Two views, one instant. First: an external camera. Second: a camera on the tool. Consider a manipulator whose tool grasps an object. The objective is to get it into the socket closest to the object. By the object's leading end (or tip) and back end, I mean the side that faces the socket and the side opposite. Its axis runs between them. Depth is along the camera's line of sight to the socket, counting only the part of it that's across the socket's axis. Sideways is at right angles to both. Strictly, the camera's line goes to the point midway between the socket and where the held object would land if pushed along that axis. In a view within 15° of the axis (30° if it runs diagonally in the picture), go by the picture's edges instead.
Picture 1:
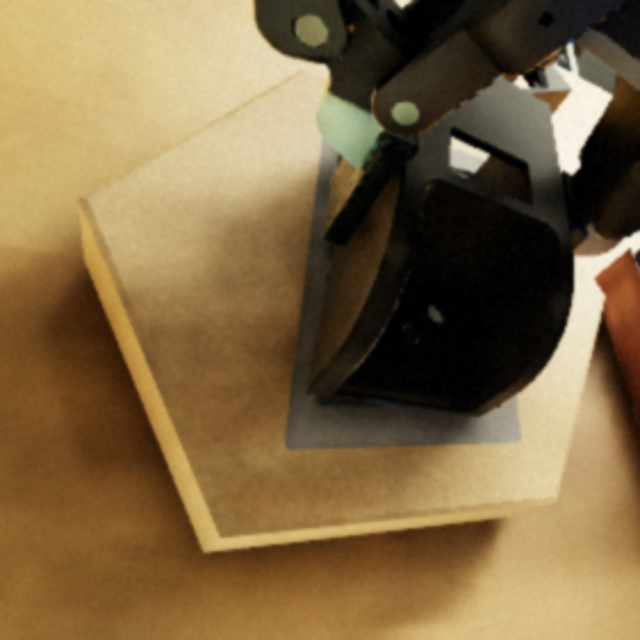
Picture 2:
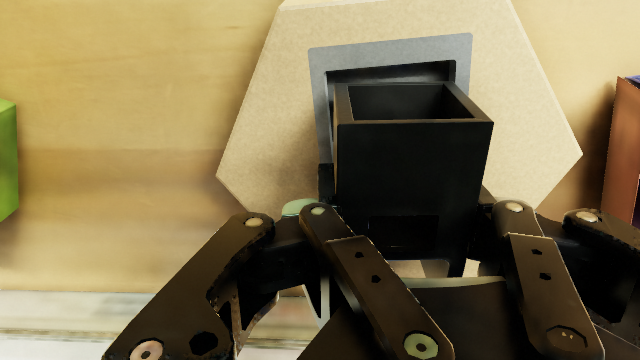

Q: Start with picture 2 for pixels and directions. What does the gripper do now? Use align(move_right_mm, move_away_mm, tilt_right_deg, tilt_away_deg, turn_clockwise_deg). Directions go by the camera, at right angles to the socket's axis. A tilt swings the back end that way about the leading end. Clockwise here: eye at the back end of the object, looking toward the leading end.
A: align(2.5, -3.2, -4, 0, -5)
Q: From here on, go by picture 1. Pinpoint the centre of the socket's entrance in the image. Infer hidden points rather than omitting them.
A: (415, 260)
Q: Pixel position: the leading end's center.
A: (412, 263)
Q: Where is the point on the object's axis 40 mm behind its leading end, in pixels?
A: (490, 182)
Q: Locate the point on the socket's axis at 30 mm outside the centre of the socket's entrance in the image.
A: (461, 202)
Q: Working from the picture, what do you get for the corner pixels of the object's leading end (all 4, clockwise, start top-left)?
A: (356, 135), (477, 187), (481, 419), (302, 393)
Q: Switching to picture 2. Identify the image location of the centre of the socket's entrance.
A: (391, 166)
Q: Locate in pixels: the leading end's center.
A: (386, 177)
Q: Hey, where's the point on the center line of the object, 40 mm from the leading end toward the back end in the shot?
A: (403, 234)
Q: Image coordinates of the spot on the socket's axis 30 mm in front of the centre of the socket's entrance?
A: (397, 205)
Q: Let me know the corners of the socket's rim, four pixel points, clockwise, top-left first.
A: (323, 70), (456, 59), (445, 244), (340, 248)
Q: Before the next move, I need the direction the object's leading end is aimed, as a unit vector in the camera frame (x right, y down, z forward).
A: [-0.01, -0.48, 0.88]
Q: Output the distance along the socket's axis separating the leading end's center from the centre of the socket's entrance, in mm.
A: 3 mm
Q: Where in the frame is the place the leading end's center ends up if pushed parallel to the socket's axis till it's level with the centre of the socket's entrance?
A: (386, 173)
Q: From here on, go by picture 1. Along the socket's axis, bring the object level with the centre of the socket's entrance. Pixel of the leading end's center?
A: (408, 269)
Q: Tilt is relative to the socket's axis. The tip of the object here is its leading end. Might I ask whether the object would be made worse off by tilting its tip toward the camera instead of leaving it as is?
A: Yes
